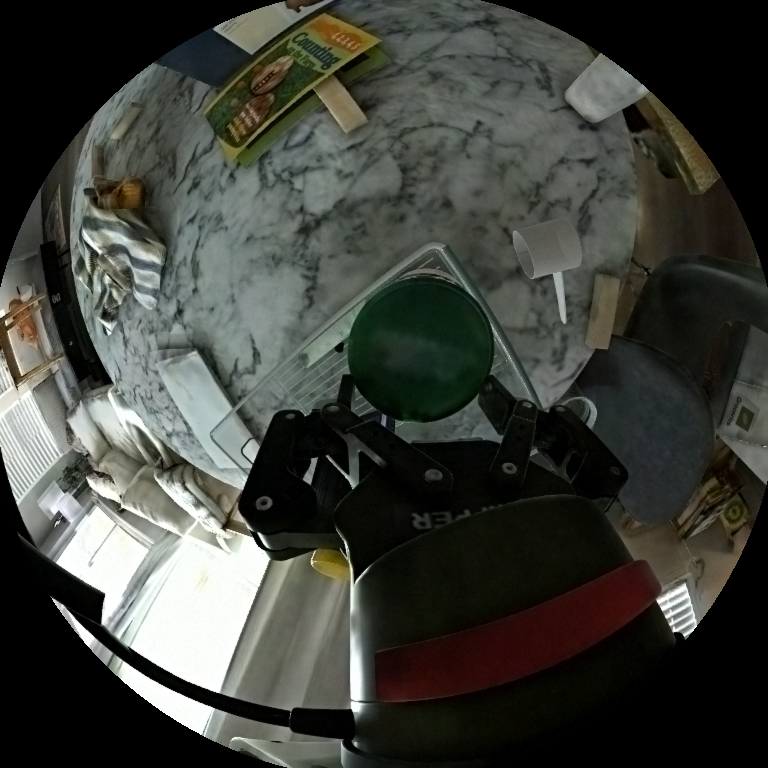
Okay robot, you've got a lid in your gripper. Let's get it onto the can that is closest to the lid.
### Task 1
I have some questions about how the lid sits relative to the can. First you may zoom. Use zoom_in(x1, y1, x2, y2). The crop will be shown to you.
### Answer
zoom_in(310, 210, 540, 440)
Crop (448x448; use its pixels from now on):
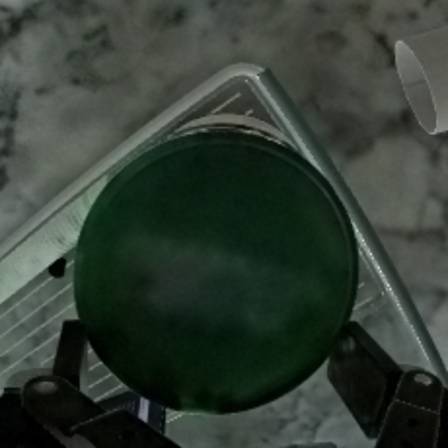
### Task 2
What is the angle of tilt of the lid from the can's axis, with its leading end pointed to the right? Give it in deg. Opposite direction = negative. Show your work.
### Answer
Leading end at x=219, y=278
10 mm back along its center line: x=225, y=287
If it were straight, that would be at x=217, y=291
The difference has a component of 7.5 px to the right
At about 3.53 px/mm, that's 7.5 / 3.53 = 2.1 mm
Its back end leans asin(2.1 / 10) = 12° that way, so its leading end points to the left
So: -12
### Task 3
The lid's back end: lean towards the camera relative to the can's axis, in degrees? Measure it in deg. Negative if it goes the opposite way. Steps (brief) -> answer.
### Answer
Leading end at x=219, y=278
10 mm back along its center line: x=225, y=287
If it were straight, that would be at x=217, y=291
The difference has a component of 4.6 px nearer to the camera
At about 3.23 px/mm, that's 4.6 / 3.23 = 1.4 mm
Its back end leans asin(1.4 / 10) = 8° that way, so its leading end points further from the camera
So: 8
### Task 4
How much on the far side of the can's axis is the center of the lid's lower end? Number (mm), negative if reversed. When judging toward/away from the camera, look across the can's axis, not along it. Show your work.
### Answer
Leading end at x=219, y=278, can at x=223, y=236
Gap along the axis ≈ 45.4 mm
Pushed straight on, it lands at x=224, y=232
Its miss has a component of 4.3 px nearer to the camera
Scale that way ≈ 2.5 px/mm
Offset = 4.3 / 2.5 = 1.7 mm
So: -1.7
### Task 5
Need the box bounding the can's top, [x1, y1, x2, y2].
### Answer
[111, 123, 335, 336]
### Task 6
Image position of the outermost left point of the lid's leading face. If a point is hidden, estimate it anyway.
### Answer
x=72, y=269
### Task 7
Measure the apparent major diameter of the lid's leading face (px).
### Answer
281
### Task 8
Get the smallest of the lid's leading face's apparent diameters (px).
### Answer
271
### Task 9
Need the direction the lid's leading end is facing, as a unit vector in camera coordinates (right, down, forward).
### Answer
[-0.05, -0.37, 0.93]
